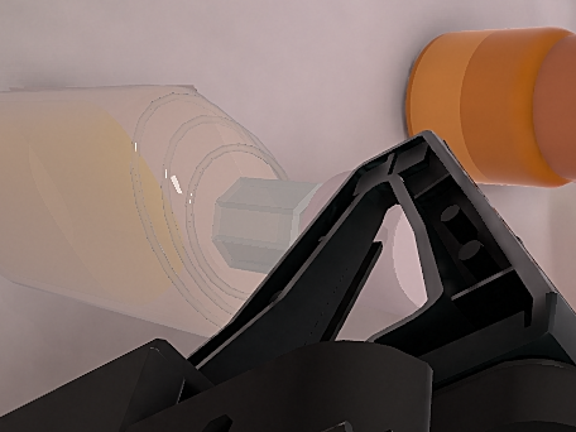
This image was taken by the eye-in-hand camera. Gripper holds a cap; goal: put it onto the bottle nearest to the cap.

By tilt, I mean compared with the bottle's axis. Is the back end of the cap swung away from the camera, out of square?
No
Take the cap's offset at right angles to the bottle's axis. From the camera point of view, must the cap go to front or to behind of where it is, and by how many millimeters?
To front, 2.5 mm
